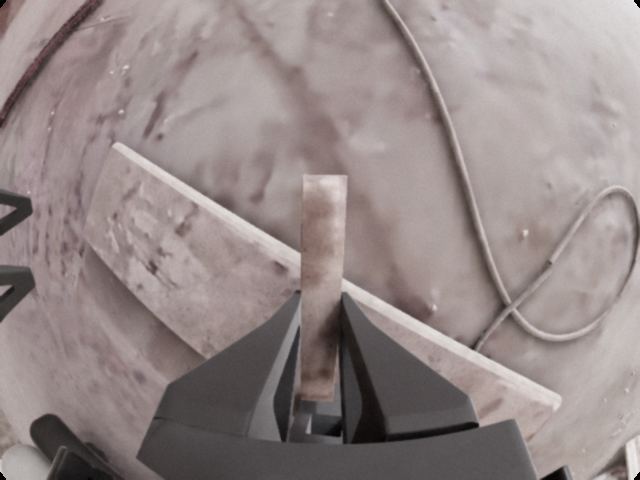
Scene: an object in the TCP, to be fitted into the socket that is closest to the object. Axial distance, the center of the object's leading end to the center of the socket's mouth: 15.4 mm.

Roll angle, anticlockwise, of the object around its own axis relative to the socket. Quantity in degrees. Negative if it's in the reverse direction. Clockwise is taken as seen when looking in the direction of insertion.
6
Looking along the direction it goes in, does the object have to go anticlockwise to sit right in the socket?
No
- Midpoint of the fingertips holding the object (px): (321, 301)
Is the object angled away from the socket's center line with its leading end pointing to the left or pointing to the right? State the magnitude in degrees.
0 degrees
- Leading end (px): (317, 391)
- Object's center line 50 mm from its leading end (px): (320, 309)
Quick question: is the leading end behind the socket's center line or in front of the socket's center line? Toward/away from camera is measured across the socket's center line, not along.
Behind
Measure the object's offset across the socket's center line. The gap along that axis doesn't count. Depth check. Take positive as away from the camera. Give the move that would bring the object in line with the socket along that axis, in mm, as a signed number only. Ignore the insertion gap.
-10
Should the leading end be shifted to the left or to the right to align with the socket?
Right
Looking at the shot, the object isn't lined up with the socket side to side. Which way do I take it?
Right
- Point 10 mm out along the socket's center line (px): (326, 411)
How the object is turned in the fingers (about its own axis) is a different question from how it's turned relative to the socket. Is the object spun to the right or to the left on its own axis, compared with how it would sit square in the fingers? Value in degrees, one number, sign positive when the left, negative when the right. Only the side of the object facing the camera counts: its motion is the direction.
2
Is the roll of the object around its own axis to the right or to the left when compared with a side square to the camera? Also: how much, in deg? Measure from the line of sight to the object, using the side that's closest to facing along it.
Left, 2 degrees
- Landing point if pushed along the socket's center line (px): (316, 412)
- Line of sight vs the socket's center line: 47 degrees
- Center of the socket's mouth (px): (325, 424)
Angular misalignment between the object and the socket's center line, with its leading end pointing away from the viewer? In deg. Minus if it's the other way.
9
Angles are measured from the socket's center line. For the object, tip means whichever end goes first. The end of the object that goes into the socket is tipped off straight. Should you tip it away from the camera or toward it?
toward
